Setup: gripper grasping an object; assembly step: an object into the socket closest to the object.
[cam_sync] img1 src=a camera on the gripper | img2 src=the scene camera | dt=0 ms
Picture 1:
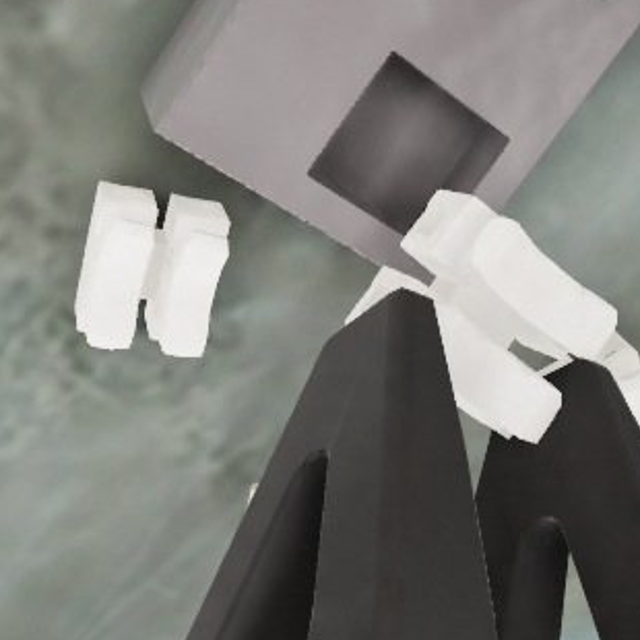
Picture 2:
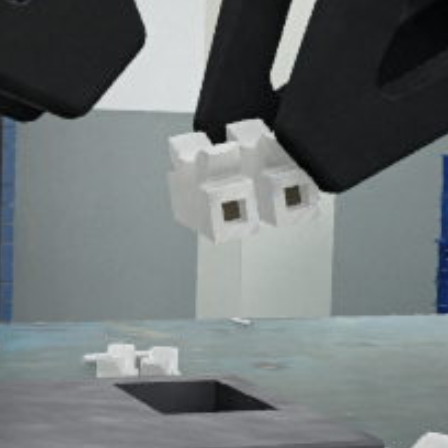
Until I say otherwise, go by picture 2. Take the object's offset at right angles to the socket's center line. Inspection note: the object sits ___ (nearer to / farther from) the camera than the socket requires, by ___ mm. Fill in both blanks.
Farther from, 5 mm
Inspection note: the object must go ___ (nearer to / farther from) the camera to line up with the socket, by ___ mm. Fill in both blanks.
Nearer to, 5 mm
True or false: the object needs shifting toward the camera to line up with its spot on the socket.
True
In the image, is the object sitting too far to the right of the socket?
Yes
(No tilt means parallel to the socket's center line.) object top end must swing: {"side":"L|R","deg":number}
{"side":"R","deg":11}
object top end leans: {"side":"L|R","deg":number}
{"side":"L","deg":11}
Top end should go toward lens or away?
away
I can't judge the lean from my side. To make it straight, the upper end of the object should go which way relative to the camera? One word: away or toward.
away
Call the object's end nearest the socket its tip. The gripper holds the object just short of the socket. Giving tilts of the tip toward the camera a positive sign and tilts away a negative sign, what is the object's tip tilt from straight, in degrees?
-11°
